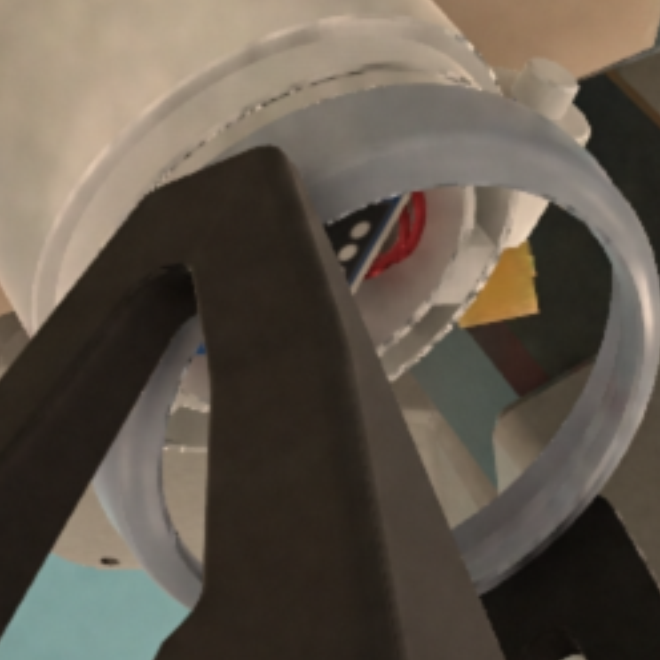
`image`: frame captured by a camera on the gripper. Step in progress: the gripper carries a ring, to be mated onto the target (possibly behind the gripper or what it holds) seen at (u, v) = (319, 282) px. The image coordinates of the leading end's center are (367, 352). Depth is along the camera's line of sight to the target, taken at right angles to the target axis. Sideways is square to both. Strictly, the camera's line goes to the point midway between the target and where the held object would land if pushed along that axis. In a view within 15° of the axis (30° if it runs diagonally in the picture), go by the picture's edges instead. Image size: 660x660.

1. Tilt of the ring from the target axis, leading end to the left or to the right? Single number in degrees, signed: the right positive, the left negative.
0

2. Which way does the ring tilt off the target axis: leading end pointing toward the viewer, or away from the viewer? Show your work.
If it were straight, the ring would be seen about 58° from end-on
It's seen about 41° from end-on
Its rear end leans 58 - 41 = 17° toward the viewer, so its leading end points away from the viewer
Answer: away
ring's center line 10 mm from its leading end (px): (407, 408)
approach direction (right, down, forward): [-0.49, -0.59, 0.63]
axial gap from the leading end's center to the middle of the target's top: 10.8 mm
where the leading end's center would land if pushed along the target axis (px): (317, 281)
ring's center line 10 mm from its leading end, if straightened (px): (418, 423)
